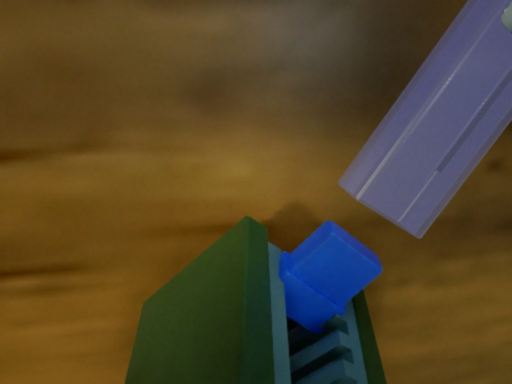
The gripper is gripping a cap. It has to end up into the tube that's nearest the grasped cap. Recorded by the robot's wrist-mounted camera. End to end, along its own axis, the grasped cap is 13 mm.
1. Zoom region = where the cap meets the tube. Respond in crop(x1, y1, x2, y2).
crop(280, 150, 500, 370)
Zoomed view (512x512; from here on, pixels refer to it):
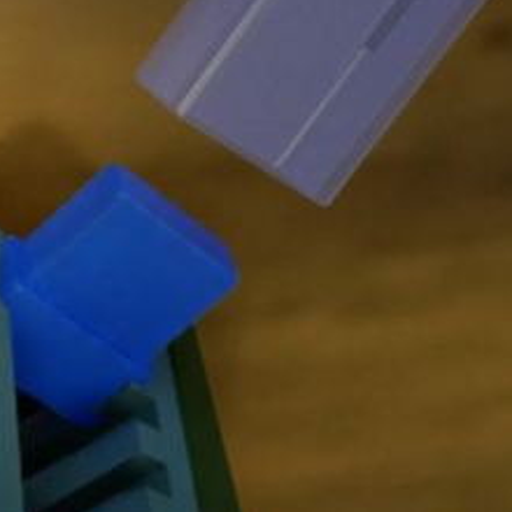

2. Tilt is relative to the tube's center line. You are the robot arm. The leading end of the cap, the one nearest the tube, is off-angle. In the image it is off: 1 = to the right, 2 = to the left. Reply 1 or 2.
1

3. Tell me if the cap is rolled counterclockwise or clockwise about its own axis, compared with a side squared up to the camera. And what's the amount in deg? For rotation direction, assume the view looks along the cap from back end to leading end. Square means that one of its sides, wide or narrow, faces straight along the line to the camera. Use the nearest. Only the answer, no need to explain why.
34.1° clockwise

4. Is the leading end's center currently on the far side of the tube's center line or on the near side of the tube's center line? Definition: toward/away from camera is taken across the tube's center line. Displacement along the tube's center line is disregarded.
Far side

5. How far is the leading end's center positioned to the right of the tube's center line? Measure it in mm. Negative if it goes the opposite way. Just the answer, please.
0.2

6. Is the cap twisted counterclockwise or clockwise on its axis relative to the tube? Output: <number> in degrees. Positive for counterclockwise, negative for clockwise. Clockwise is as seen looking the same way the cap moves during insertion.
7.5

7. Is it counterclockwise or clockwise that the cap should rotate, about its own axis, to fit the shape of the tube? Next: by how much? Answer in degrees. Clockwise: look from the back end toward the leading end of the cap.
7.5° clockwise

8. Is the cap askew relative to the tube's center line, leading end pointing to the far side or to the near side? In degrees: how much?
8.4° to the near side

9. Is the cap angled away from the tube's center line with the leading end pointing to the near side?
Yes
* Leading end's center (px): (178, 220)
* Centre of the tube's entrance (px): (229, 142)
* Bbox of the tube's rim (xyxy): [141, 83, 316, 201]
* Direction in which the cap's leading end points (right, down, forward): [0.65, -0.67, -0.35]
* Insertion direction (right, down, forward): [0.56, -0.81, -0.18]
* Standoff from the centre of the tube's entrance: 5.4 mm
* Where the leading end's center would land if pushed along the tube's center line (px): (239, 138)
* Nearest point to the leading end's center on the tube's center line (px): (162, 233)
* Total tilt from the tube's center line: 13.9°
